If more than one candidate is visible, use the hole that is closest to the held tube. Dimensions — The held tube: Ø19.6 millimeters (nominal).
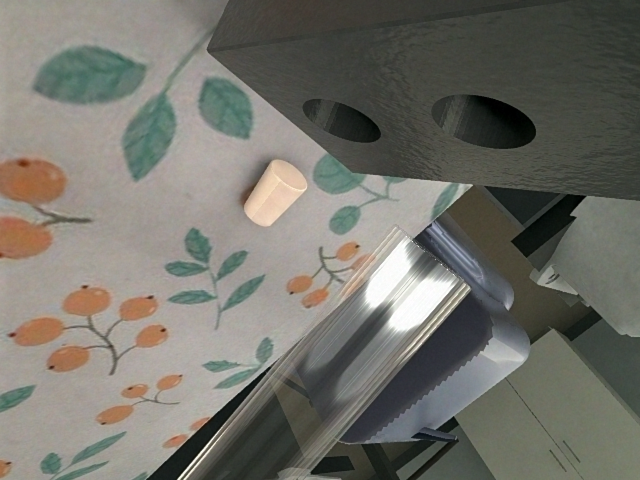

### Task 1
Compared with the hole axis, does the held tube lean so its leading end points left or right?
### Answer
right

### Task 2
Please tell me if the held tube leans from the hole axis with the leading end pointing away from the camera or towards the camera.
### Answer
towards

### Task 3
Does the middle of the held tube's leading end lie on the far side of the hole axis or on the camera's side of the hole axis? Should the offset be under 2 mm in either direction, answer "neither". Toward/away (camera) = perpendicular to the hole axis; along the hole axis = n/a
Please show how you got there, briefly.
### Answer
Leading end at (433, 254), hole at (481, 123)
Gap along the axis ≈ 27.8 mm
Pushed straight in, it lands at (476, 129)
Its miss has a component of 6.8 px away from the camera
Scale that way ≈ 2.31 px/mm
Offset = 6.8 / 2.31 = 2.9 mm
So: far side
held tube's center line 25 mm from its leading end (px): (351, 349)
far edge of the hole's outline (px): (474, 144)
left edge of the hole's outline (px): (431, 109)
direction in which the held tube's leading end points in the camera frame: [0.64, -0.77, -0.10]
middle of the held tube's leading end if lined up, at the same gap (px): (437, 252)
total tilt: 24°
